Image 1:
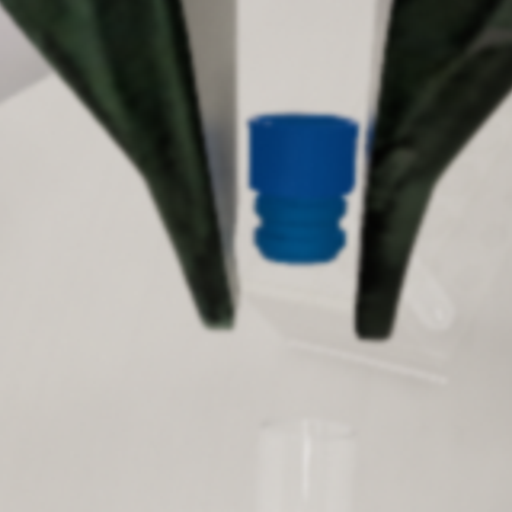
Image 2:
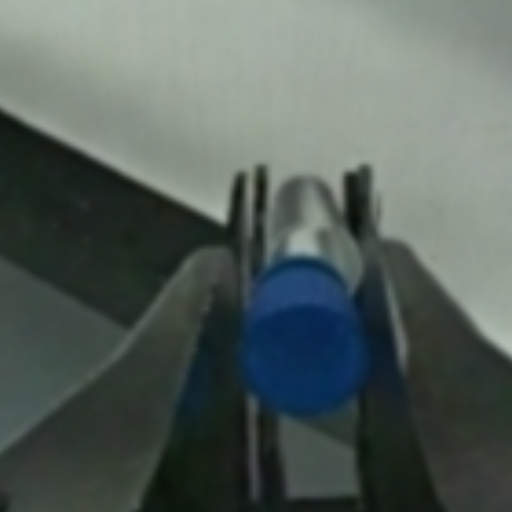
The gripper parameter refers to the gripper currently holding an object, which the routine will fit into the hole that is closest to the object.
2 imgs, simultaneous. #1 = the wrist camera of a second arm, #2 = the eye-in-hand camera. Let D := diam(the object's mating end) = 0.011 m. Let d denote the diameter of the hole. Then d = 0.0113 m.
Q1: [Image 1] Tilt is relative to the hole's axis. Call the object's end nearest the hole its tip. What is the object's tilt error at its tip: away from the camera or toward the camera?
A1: The tip is off by 14° away from the camera.
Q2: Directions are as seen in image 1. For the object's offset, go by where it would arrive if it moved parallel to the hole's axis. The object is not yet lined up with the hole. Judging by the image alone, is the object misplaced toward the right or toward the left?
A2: Toward the left
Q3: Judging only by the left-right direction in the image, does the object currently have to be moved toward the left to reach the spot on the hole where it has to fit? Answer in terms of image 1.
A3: No
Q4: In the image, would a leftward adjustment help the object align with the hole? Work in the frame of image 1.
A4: No
